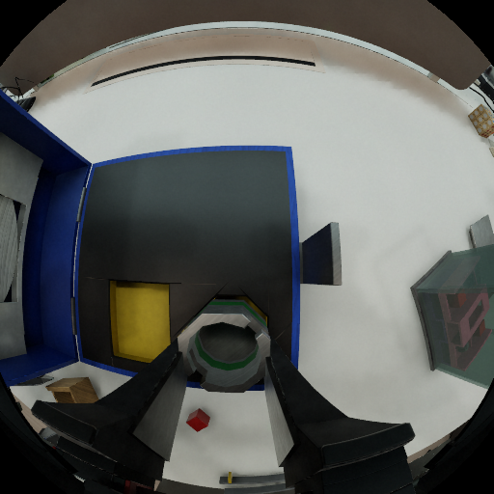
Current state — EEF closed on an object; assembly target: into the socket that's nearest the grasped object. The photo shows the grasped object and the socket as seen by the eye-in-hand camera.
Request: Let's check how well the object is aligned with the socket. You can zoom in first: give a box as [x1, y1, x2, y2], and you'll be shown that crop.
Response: [160, 250, 300, 390]
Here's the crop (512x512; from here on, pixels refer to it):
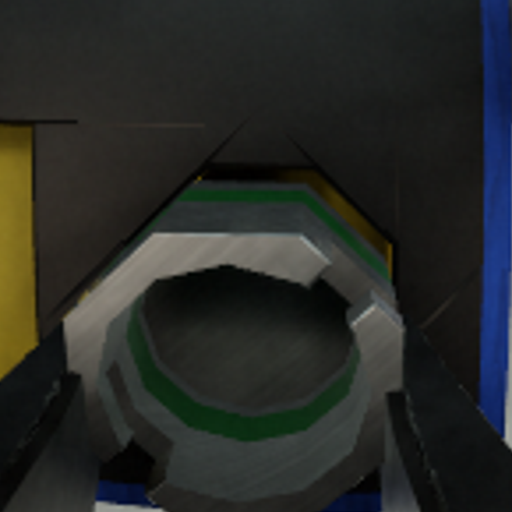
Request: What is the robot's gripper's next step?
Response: Tilt the object's tail end 2° to the left and 6° toward the viewer, pivoting on its leading end. Then guide it straight in.
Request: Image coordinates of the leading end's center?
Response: (251, 307)
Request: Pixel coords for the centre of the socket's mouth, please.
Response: (259, 299)
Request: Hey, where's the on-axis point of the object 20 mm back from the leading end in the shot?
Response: (239, 359)
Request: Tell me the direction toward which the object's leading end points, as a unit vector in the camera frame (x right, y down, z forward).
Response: [0.00, 0.04, 1.00]
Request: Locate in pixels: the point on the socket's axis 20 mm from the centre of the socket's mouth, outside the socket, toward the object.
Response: (247, 333)
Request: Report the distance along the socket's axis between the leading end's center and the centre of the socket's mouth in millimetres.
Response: 6.0 mm
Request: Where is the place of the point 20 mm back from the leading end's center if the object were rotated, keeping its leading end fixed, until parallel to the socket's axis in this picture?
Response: (238, 344)
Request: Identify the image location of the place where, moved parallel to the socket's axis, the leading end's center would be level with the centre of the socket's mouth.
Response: (255, 298)
